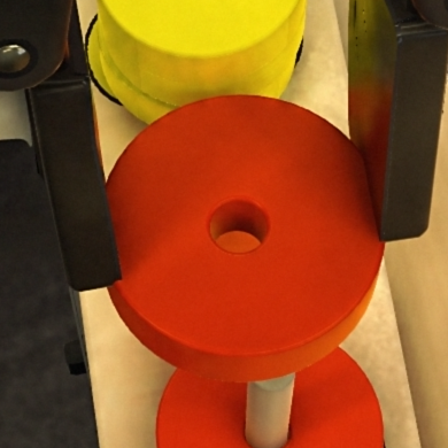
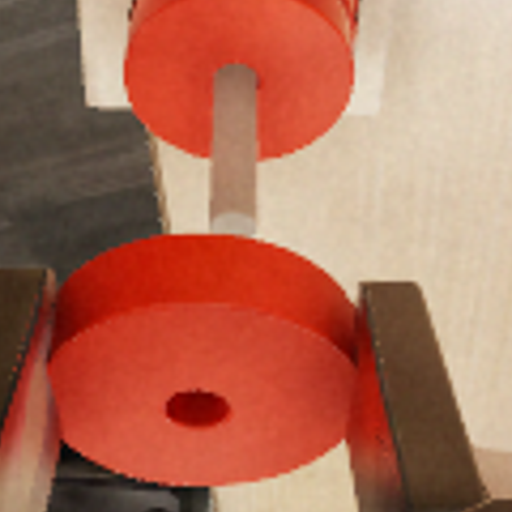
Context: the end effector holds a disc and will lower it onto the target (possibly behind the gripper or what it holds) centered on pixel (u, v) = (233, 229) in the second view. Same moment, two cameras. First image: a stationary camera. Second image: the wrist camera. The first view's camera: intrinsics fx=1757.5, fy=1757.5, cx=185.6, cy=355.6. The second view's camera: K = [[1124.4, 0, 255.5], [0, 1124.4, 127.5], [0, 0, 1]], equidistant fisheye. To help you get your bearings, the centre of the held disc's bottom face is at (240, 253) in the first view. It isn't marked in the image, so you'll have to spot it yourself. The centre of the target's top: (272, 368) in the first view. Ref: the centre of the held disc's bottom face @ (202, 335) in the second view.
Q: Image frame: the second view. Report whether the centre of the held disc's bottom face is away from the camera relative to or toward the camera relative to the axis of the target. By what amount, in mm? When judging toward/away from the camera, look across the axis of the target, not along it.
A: toward, 8.3 mm

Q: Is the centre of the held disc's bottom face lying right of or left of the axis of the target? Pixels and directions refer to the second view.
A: left
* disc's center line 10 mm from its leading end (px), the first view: (242, 221)
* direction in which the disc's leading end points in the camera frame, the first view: [0.01, 0.35, 0.94]
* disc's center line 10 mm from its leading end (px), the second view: (201, 405)
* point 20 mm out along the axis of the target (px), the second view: (232, 347)
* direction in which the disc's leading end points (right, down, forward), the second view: [-0.02, -0.67, 0.75]
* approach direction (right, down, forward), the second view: [-0.01, -0.68, 0.73]
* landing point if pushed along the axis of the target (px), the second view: (207, 187)
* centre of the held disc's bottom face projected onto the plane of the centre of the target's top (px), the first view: (238, 318)
